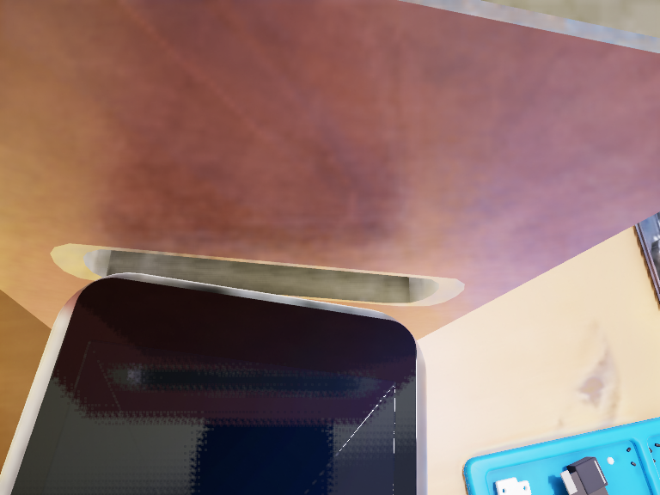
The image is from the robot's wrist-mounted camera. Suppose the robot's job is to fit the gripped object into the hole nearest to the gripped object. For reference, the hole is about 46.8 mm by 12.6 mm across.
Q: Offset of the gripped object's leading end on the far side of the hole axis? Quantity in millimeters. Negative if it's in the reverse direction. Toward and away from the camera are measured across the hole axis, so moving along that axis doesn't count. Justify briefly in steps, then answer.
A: Leading end at (258, 296), hole at (270, 280)
Gap along the axis ≈ 2.5 mm
Pushed straight in, it lands at (259, 278)
Its miss has a component of 1.3 px to the near side
Scale that way ≈ 2.34 px/mm
Offset = 1.3 / 2.34 = 0.6 mm
=> -0.6

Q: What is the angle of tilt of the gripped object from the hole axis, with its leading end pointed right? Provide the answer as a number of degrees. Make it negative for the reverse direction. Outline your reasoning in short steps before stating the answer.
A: Leading end at (258, 296)
20 mm back along its center line: (232, 460)
If it were straight, that would be at (246, 461)
The difference has a component of 13.6 px left
At about 8.81 px/mm, that's 13.6 / 8.81 = 1.5 mm
Its tail end leans asin(1.5 / 20) = 4° that way, so its leading end points right
=> 4

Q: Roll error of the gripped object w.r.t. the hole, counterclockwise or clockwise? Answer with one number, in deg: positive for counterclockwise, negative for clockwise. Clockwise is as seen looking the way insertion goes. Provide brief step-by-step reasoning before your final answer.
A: Across its leading end, its midline runs from (106, 273) to (397, 318)
Matched to the hole, that would run from (105, 272) to (397, 318)
So it's rolled about 1° counterclockwise
=> 1

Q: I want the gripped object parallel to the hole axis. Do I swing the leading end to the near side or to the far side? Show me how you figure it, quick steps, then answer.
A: If it were straight, the gripped object would be seen about 74° from end-on
It's seen about 69° from end-on
Its tail end leans 74 - 69 = 5° to the near side, so its leading end points to the far side
=> near side

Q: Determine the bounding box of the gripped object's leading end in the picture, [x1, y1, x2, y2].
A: [106, 264, 397, 323]

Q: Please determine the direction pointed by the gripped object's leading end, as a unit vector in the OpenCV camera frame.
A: [0.08, -0.88, 0.47]

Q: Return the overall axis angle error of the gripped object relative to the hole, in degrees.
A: 7°
